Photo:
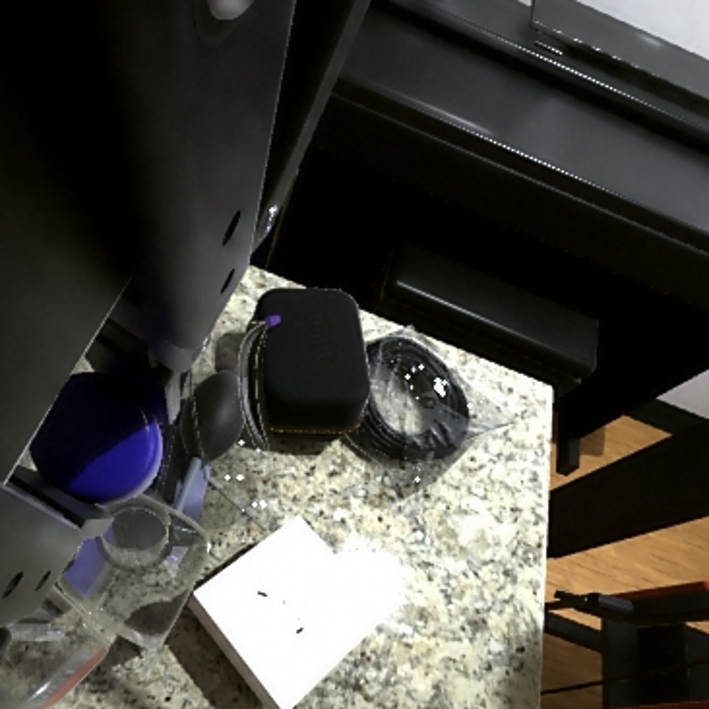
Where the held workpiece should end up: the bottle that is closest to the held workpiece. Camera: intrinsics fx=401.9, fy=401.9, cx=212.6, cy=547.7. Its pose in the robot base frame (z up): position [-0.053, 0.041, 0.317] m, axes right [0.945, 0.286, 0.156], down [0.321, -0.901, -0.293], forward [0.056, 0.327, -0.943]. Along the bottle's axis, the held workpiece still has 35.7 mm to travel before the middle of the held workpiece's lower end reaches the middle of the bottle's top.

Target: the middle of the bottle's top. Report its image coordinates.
(133, 517)
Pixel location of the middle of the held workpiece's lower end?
(106, 448)
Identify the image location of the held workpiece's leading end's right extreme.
(162, 443)
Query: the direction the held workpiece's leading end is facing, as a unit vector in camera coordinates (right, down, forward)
[-0.08, -0.10, 0.99]
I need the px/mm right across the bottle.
2.9
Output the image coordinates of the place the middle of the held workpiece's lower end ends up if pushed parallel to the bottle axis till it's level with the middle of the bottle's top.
(115, 501)
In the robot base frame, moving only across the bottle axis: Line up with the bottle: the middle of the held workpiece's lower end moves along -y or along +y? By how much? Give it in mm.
3.7 mm -y
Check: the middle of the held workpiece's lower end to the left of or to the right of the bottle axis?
left
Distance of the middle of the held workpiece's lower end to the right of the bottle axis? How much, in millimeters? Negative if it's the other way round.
-5.5
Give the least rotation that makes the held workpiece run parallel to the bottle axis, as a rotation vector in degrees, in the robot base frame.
[-23, -3, 0]
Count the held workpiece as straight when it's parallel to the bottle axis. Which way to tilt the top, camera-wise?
Away from the camera.
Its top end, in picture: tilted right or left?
left
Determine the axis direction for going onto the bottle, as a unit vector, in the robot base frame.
[0.00, 0.00, -1.00]
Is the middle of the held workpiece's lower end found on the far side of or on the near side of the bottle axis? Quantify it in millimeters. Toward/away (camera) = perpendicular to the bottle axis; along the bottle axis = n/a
7.0 mm to the far side
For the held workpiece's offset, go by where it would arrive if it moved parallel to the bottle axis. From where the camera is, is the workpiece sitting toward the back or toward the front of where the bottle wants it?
back
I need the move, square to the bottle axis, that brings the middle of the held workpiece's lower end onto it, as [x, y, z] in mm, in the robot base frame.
[8.1, -3.7, 0.0]
